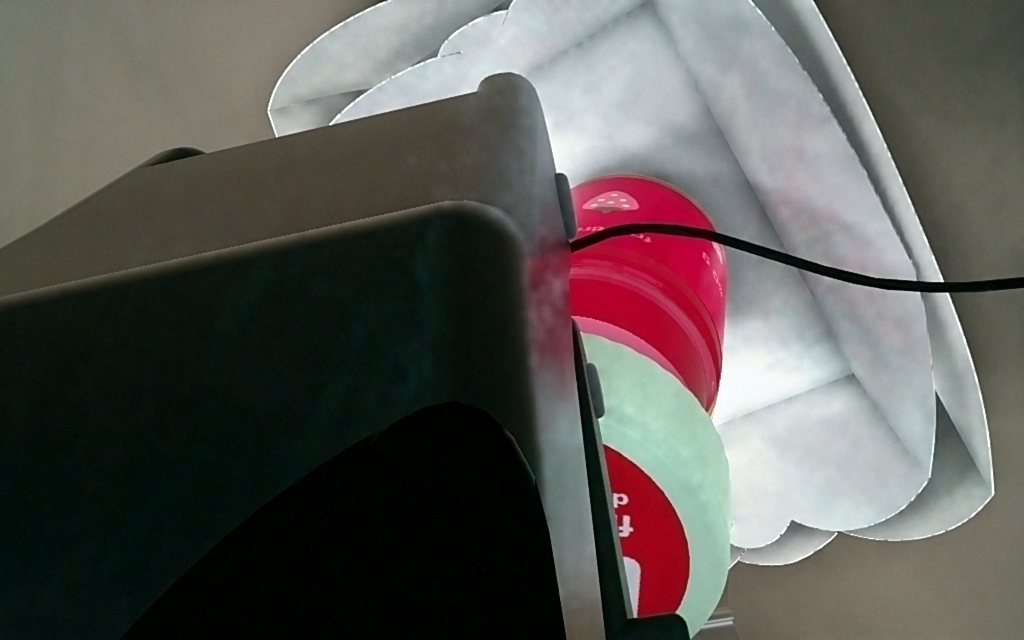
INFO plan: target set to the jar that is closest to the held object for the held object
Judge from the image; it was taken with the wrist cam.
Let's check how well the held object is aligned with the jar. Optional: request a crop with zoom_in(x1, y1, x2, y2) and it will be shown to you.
zoom_in(360, 90, 830, 560)
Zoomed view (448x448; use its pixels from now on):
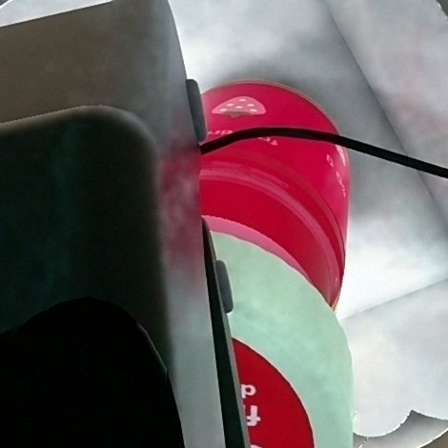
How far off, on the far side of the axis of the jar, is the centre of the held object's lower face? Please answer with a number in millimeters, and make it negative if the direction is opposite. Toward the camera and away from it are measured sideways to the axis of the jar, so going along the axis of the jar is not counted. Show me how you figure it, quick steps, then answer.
Leading end at x=187, y=369, jar at x=200, y=326
Gap along the axis ≈ 17.4 mm
Pushed straight on, it lands at x=206, y=315
Its miss has a component of 11.5 px nearer to the camera
Scale that way ≈ 4.36 px/mm
Offset = 11.5 / 4.36 = 2.6 mm
=> -2.6
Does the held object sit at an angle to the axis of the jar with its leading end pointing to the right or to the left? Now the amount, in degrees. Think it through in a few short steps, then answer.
Leading end at x=187, y=369
10 mm back along its center line: x=177, y=405
If it were straight, that would be at x=175, y=405
The difference has a component of 2.0 px to the right
At about 6.24 px/mm, that's 2.0 / 6.24 = 0.3 mm
Its tail end leans asin(0.3 / 10) = 2° that way, so its leading end points to the left
=> Left, 2°
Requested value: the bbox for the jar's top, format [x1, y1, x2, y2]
[83, 214, 325, 425]
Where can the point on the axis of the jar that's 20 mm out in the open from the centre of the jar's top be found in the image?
x=178, y=388
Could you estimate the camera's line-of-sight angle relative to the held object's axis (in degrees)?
38°
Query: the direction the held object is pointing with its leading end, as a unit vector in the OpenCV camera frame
[0.22, -0.43, 0.87]
